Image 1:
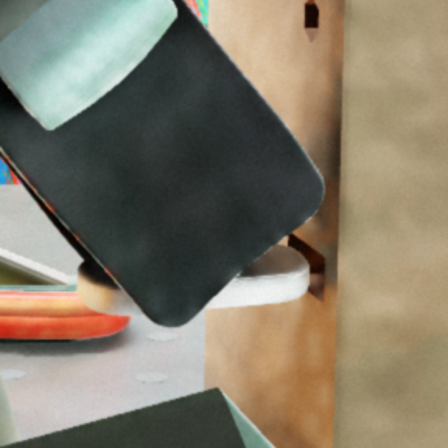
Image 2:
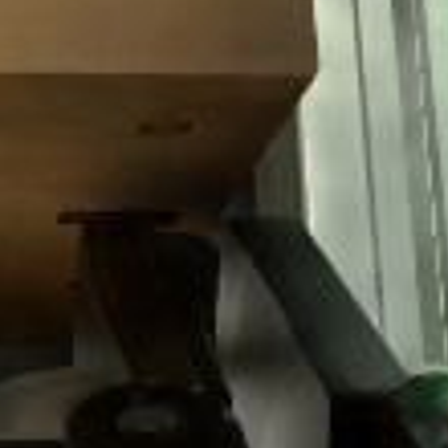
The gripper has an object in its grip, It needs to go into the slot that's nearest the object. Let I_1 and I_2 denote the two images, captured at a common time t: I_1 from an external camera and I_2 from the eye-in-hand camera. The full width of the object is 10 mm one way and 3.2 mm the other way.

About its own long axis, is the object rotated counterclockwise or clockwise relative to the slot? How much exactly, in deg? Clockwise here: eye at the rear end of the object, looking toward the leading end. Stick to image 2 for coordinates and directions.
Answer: clockwise, 7 deg
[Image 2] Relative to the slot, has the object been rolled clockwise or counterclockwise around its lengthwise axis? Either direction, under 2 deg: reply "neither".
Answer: clockwise
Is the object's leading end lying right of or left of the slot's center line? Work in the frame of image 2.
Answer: right
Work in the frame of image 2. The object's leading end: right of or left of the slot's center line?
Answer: right
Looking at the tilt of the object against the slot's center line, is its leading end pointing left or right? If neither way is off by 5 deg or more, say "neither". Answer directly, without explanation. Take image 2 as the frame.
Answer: neither
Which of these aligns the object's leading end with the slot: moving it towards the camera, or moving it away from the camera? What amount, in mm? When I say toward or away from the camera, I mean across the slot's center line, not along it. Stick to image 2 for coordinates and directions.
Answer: 0 mm
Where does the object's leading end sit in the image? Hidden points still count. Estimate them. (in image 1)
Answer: [304, 268]
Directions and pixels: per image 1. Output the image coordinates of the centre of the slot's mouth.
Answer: [305, 266]
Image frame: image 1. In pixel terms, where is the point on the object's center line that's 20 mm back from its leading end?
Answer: [117, 284]
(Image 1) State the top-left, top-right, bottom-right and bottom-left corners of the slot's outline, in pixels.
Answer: [288, 230], [325, 257], [323, 304], [287, 274]
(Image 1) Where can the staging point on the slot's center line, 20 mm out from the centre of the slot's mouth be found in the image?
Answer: [124, 279]
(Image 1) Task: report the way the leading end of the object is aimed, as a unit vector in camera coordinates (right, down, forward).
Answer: [0.94, -0.08, 0.34]
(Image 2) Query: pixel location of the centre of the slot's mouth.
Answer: [119, 218]
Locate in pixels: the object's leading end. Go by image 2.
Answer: [173, 234]
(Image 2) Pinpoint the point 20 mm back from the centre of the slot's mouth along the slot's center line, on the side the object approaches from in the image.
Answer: [128, 423]
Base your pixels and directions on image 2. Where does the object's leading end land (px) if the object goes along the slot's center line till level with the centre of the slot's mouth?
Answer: [172, 215]
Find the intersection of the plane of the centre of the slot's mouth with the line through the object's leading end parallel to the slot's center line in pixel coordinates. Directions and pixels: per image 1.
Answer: [321, 267]
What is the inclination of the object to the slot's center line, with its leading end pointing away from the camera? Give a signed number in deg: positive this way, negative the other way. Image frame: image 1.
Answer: 0
